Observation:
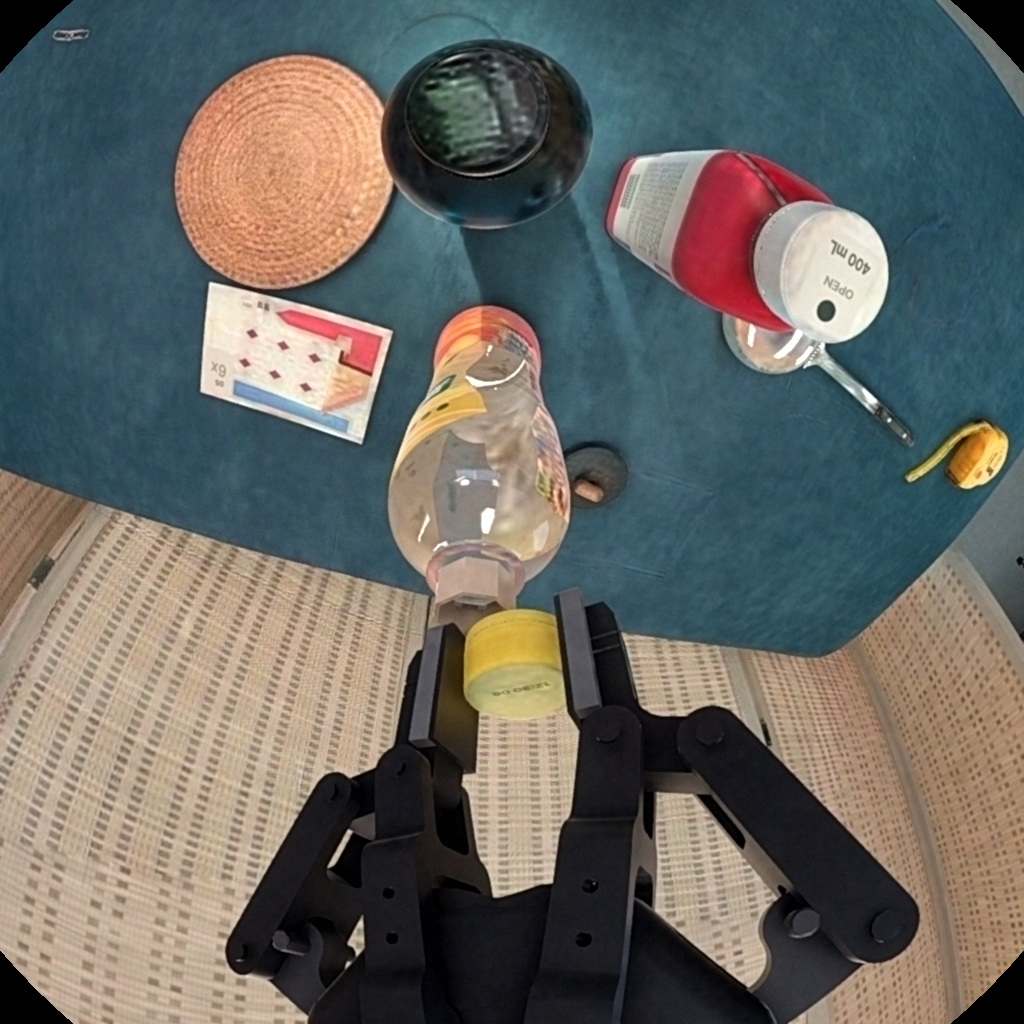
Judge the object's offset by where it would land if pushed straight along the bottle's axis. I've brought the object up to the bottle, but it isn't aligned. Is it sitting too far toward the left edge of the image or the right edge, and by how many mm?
The right edge, 13.2 mm

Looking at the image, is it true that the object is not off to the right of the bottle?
No

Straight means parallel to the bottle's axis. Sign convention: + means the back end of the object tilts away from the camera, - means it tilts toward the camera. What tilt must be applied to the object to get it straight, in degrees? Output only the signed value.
+3.4
